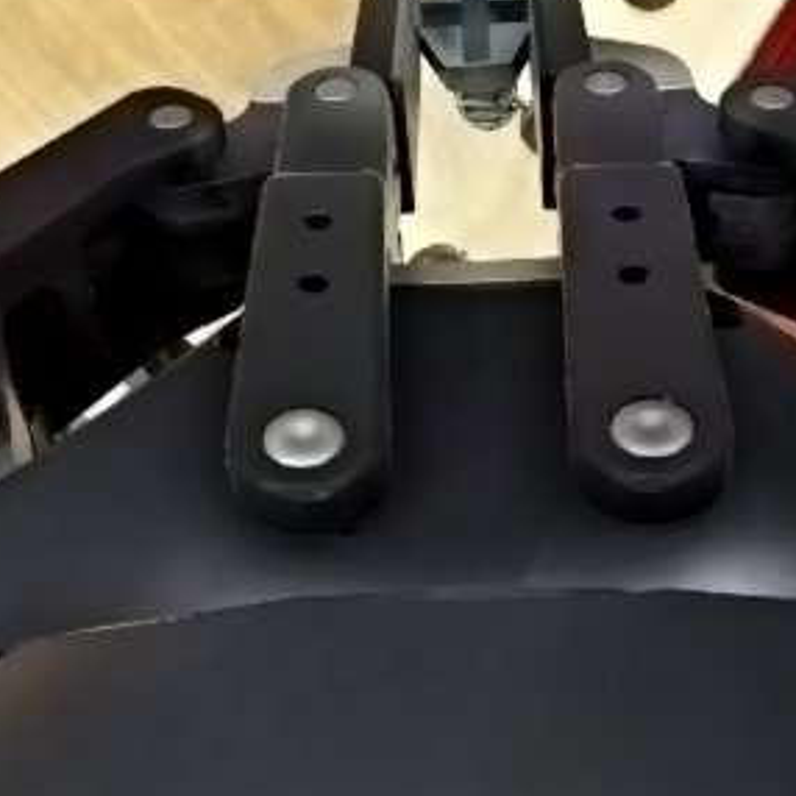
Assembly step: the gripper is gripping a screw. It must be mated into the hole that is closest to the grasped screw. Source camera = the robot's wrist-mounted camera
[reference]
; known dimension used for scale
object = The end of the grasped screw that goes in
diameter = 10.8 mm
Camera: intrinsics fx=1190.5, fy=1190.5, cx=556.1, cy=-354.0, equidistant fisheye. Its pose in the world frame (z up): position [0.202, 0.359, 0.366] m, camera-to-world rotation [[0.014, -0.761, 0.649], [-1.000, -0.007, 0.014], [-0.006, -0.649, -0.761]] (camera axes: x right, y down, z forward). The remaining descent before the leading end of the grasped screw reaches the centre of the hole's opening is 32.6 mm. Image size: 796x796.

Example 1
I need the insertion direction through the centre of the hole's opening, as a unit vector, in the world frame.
[0.00, 0.00, -1.00]
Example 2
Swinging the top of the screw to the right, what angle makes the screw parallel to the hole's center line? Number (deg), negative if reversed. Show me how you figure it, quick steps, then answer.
Bottom at (489, 112)
50 mm back along its center line: (475, 16)
If it were straight, that would be at (470, 8)
The difference has a component of 4.1 px to the right
At about 6.83 px/mm, that's 4.1 / 6.83 = 0.6 mm
Its top leans asin(0.6 / 50) = 1° that way, so its bottom points to the left
Final answer: -1
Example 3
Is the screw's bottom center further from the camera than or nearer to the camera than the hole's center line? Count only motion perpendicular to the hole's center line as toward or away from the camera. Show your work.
Bottom at (489, 112), hole at (553, 125)
Gap along the axis ≈ 32.6 mm
Pushed straight in, it lands at (497, 160)
Its miss has a component of 29.2 px nearer to the camera
Scale that way ≈ 4.46 px/mm
Offset = 29.2 / 4.46 = 6.5 mm
Final answer: nearer
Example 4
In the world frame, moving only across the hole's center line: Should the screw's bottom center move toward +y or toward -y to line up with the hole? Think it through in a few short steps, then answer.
Move to the right ≈ 12.3 mm, along [0.12, -0.99, 0.00]
Move further from the camera ≈ 6.5 mm, along [0.99, 0.12, 0.00]
y: 12.3 × -0.99 + 6.5 × 0.12 = -11.4 mm
Final answer: -y
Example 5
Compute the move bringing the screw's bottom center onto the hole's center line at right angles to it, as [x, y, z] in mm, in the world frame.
[8.0, -11.5, 0.0]
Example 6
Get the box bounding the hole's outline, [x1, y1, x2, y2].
[519, 93, 587, 157]
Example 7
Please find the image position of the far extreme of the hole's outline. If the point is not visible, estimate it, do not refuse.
(550, 94)
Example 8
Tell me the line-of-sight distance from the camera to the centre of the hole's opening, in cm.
25.7 cm
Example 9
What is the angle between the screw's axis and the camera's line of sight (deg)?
17
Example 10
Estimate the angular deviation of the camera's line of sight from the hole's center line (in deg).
17
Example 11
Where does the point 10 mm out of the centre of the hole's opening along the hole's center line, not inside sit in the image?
(553, 111)
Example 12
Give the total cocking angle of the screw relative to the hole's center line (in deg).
2
